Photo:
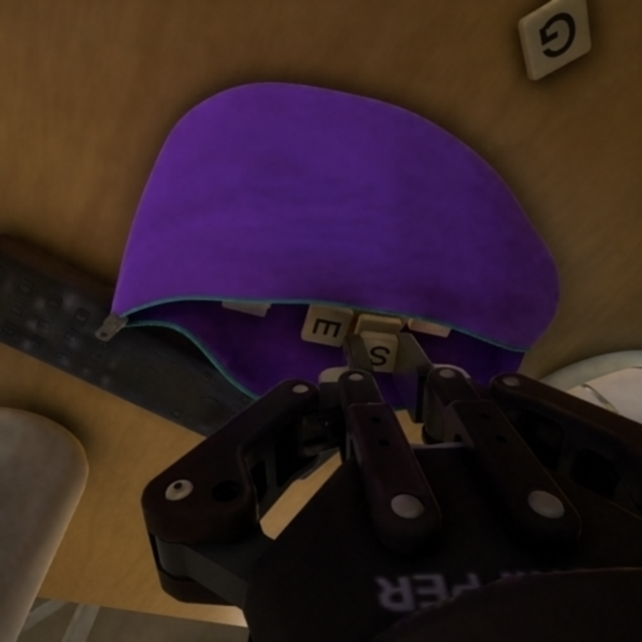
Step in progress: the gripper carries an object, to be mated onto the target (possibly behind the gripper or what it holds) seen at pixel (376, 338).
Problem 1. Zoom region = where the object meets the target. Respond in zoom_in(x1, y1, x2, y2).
zoom_in(320, 290, 430, 400)
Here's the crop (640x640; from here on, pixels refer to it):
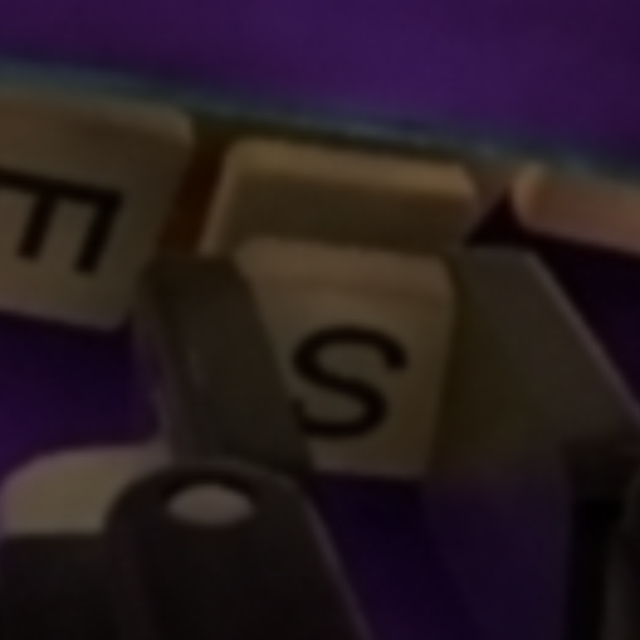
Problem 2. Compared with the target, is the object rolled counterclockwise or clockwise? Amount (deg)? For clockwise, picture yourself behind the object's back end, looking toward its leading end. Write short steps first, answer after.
Across its leading end, its midline runs from x=209, y=326 to x=452, y=354
Matched to the target, that would run from x=209, y=326 to x=452, y=354
So it's rolled about 0°
Final answer: 0°
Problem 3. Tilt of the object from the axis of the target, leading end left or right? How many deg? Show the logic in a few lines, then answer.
Leading end at x=332, y=340
10 mm back along its center line: x=353, y=436
If it were straight, that would be at x=354, y=430
The difference has a component of 2.2 px left
At about 14.2 px/mm, that's 2.2 / 14.2 = 0.2 mm
Its back end leans asin(0.2 / 10) = 1° that way, so its leading end points right
Final answer: Right, 1°
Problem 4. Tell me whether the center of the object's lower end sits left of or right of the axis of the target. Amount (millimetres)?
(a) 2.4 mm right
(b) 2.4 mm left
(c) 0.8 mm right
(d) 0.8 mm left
d
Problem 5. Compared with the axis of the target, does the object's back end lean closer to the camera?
No
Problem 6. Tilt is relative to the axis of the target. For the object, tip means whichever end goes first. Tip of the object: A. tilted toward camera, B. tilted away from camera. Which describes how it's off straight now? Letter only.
A
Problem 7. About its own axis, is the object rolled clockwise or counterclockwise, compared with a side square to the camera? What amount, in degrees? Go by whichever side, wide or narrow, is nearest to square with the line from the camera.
Clockwise, 25°
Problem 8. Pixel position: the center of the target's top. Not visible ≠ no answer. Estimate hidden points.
x=329, y=283
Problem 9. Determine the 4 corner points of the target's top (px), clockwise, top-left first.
x=239, y=167, x=486, y=200, x=413, y=391, x=179, y=363
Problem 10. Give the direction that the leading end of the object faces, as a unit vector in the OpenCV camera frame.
[-0.04, -0.63, 0.78]
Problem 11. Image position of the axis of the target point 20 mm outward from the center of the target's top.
x=374, y=461
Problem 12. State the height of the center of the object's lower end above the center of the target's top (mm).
5.3 mm
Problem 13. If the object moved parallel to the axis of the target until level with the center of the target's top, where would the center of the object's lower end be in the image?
x=321, y=296
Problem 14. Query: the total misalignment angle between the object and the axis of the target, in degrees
3°
